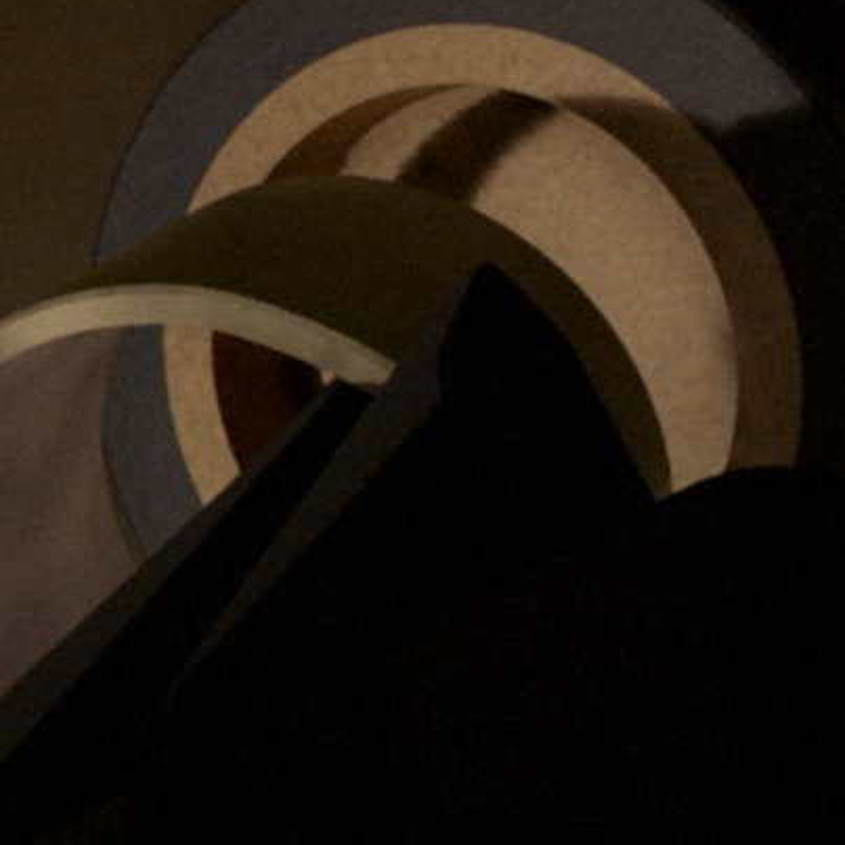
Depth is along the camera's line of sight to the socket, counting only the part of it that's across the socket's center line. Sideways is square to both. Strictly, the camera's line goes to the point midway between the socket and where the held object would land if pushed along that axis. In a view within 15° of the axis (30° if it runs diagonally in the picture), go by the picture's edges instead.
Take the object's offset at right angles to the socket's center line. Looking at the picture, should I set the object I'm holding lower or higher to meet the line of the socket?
higher
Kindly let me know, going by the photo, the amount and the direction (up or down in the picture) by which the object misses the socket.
Down, 7 mm
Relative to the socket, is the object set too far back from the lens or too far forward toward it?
Too far back from the lens, 6 mm.
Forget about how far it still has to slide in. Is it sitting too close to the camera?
No
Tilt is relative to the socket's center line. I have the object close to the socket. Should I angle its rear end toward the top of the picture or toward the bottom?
Top
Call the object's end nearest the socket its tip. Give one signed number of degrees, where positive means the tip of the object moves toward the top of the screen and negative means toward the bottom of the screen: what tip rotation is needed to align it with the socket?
-10.5
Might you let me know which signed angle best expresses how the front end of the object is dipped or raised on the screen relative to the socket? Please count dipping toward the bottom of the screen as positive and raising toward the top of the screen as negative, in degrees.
-10.5°
